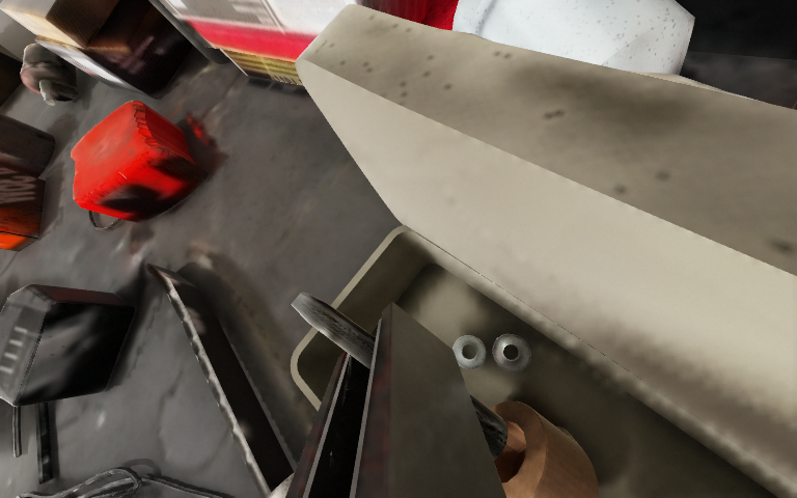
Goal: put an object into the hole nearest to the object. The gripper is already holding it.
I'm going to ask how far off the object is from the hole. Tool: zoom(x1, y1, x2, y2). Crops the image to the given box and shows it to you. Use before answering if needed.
zoom(440, 368, 570, 498)
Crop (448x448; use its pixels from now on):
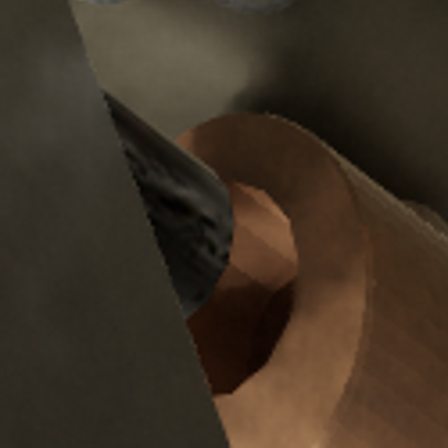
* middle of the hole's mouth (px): (213, 283)
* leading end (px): (170, 243)
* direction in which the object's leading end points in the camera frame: [0.77, 0.62, 0.12]
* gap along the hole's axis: 0.81 cm
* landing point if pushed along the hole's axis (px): (241, 296)
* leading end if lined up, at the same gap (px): (144, 232)

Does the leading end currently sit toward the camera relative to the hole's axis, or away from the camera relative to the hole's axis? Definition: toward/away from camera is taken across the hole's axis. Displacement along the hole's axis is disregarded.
toward

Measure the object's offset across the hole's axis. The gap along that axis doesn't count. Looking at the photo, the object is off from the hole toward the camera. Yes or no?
Yes
